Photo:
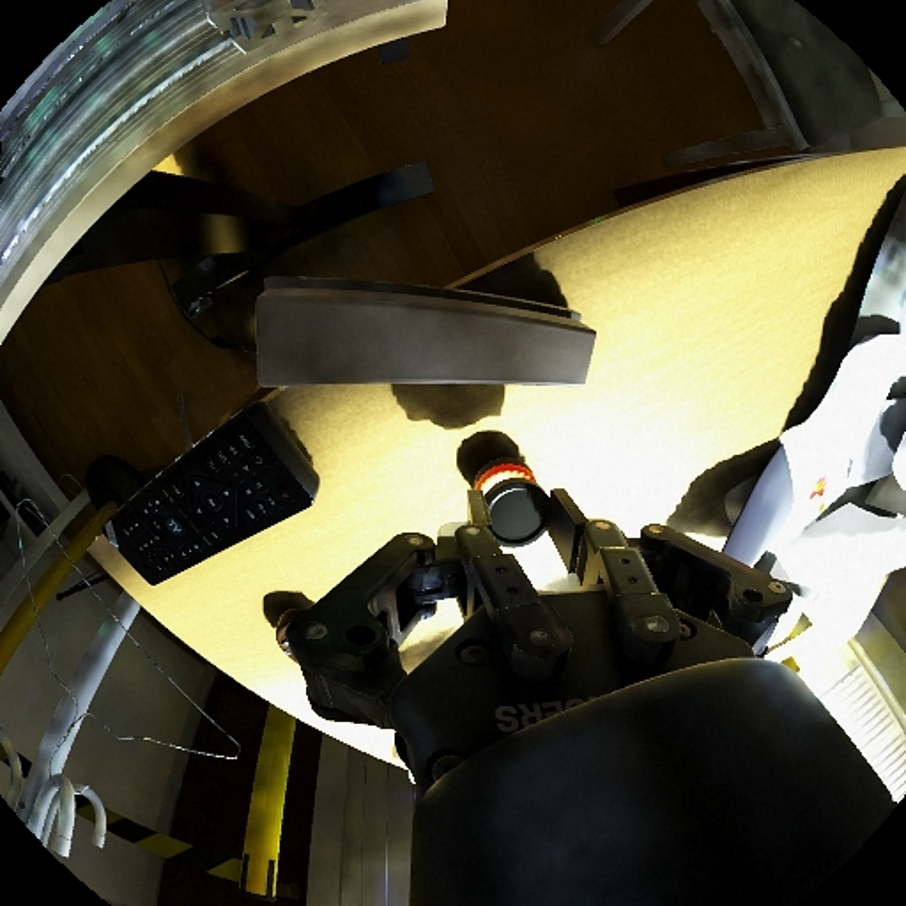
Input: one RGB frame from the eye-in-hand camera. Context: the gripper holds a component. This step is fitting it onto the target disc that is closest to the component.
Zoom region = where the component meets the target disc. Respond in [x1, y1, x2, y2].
[410, 410, 590, 590]
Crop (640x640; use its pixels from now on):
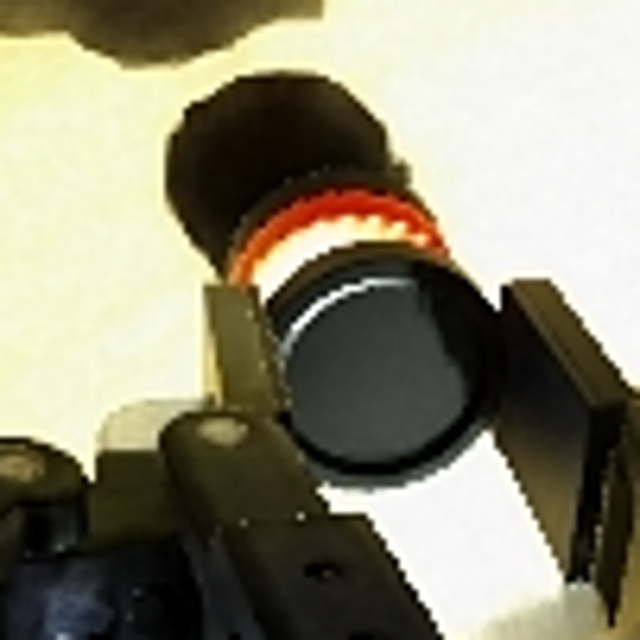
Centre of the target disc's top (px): (348, 312)
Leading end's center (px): (372, 357)
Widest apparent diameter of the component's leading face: 257 px
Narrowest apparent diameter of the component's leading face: 225 px
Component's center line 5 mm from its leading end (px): (380, 375)
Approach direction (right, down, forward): [-0.06, -0.48, 0.88]
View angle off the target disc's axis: 37 degrees
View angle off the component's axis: 28 degrees
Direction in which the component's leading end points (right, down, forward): [-0.03, -0.30, 0.95]
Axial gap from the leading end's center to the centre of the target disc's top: 18 mm
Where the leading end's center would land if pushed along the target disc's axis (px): (347, 276)

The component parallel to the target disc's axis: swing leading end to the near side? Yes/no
Yes

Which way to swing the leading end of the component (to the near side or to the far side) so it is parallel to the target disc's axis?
Near side

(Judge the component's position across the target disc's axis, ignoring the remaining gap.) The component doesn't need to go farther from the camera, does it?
Yes, it does.

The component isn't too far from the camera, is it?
No, it isn't.
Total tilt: 11 degrees
